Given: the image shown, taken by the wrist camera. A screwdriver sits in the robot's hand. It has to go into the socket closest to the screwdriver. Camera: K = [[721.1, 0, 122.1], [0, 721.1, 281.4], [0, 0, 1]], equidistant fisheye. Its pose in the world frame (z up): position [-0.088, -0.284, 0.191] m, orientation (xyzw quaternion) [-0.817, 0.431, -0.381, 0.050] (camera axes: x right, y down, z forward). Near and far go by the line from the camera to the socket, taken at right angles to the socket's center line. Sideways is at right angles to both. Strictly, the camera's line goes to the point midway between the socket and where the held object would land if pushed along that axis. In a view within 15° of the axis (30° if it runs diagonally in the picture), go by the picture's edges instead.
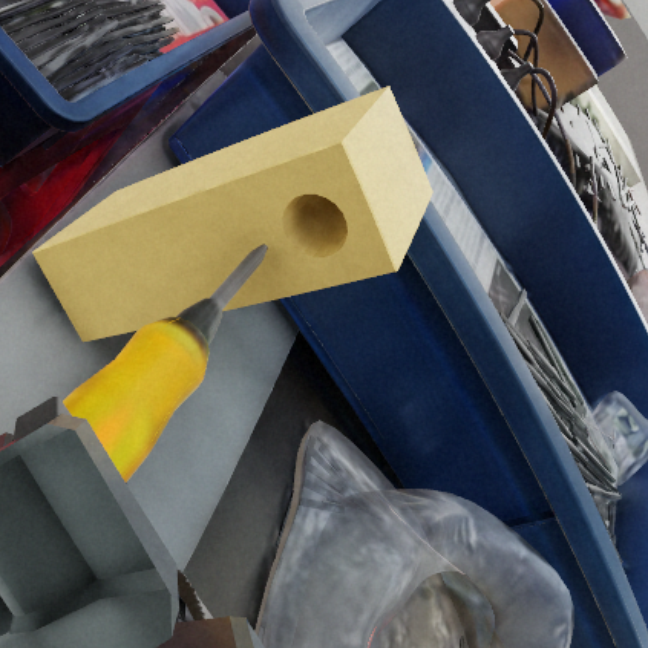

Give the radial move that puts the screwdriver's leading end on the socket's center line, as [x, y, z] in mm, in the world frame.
[-0.7, -2.4, 11.1]

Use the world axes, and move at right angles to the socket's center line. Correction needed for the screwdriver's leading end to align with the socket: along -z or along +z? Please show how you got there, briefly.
Move right ≈ 5.5 mm, along [-0.26, -0.93, 0.28]
Move to the far side ≈ -10.0 mm, along [-0.07, -0.27, -0.96]
z: 5.5 × 0.28 + -10.0 × -0.96 = 11.1 mm
=> +z

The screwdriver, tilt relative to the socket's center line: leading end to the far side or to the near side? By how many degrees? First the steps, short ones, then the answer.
If it were straight, the screwdriver would be seen about 35° from end-on
It's seen about 36° from end-on
Its back end leans 36 - 35 = 1° to the far side, so its leading end points to the near side
=> near side, 1 degree

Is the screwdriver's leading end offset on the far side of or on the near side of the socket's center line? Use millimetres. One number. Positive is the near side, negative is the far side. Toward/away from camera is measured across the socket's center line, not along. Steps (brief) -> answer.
Leading end at x=264, y=247, socket at x=314, y=226
Gap along the axis ≈ 3.4 mm
Pushed straight in, it lands at x=270, y=240
Its miss has a component of 38.9 px to the far side
Scale that way ≈ 3.89 px/mm
Offset = 38.9 / 3.89 = 10.0 mm
=> -10.0

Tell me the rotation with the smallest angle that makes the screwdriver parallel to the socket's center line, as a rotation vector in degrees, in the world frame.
[0, 1, 0]

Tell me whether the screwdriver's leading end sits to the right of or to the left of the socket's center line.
left

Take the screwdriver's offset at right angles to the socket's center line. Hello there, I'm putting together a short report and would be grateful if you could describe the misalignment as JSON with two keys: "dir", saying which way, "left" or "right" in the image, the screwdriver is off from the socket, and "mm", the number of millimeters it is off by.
{"dir": "left", "mm": 5.5}

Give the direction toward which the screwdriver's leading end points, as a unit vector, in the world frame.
[0.96, -0.26, 0.01]

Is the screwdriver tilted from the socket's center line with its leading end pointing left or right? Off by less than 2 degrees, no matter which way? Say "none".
none

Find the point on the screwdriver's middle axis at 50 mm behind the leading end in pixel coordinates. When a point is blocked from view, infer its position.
x=146, y=382

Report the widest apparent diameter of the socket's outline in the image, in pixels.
69 px

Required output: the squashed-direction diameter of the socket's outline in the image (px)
58 px

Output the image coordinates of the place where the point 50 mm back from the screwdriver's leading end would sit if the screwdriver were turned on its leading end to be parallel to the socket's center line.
x=148, y=381
